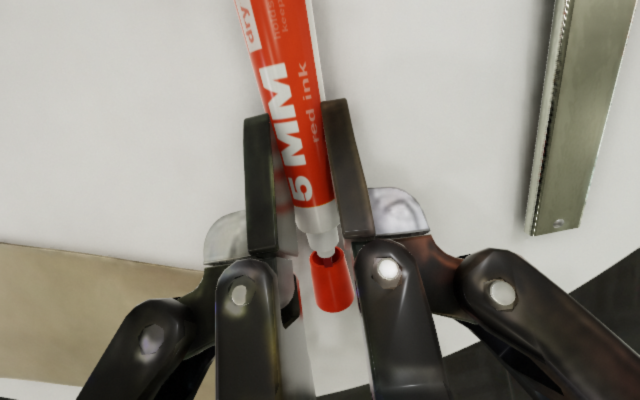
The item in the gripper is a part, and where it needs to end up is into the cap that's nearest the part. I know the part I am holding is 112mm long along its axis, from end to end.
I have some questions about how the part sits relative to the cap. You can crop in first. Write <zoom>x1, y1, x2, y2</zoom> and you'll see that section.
<zoom>260, 210, 380, 330</zoom>
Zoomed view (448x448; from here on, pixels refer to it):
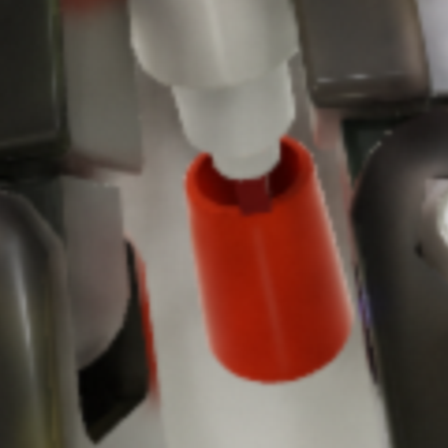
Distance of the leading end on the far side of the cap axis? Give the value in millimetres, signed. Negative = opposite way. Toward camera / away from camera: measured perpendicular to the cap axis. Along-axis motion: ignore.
-6
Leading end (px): (256, 204)
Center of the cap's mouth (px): (247, 170)
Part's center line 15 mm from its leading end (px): (231, 89)
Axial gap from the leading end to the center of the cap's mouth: 0 mm
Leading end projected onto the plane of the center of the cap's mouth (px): (256, 206)
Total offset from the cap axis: 6 mm
